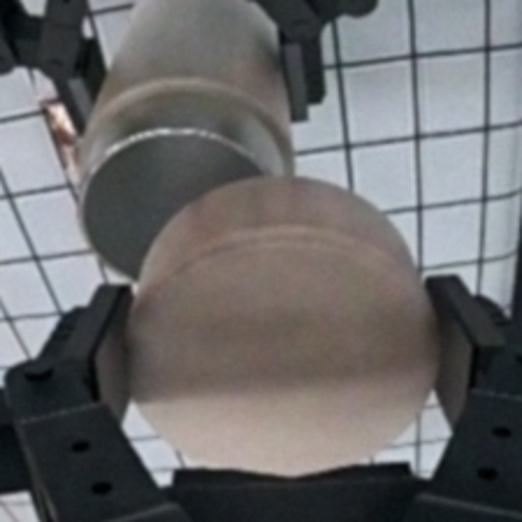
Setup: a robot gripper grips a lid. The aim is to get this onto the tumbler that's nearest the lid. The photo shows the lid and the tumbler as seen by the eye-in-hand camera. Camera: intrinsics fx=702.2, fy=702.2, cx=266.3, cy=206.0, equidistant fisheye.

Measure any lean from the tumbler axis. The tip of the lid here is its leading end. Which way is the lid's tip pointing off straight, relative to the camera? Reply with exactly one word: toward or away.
away
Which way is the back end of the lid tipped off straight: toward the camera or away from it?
The back end is tipped toward the camera.
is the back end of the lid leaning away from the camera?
no
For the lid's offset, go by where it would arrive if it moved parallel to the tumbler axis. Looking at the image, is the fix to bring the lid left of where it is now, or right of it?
The fix is to bring it left.
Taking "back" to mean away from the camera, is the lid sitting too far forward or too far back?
too far forward
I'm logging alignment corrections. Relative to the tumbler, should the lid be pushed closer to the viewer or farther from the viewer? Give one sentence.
It should be pushed farther from the viewer.
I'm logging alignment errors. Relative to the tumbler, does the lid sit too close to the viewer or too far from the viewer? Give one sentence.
It sits too close to the viewer.
